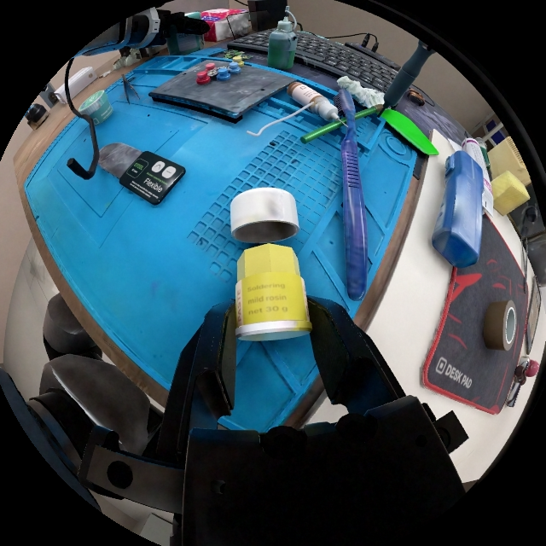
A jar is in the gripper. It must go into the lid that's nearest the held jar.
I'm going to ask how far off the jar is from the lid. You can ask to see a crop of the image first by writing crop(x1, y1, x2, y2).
crop(180, 180, 350, 350)
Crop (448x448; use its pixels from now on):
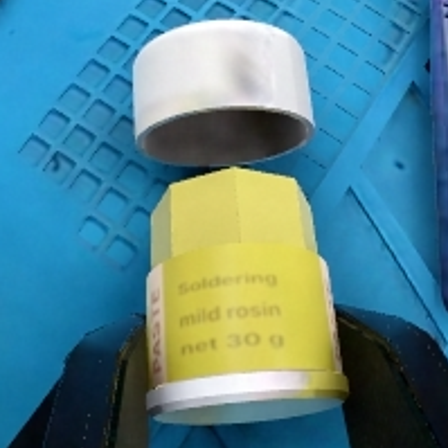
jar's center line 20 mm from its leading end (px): (239, 310)
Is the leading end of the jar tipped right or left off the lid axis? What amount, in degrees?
0°
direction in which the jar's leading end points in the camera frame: [-0.09, -0.91, 0.41]
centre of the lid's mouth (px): (225, 141)
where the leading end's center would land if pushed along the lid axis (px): (225, 145)
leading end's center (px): (231, 210)
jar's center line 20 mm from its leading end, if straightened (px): (240, 315)
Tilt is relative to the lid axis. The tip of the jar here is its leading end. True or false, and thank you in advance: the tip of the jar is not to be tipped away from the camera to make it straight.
True
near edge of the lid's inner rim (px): (222, 109)
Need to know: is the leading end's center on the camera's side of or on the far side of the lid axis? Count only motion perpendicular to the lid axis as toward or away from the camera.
far side
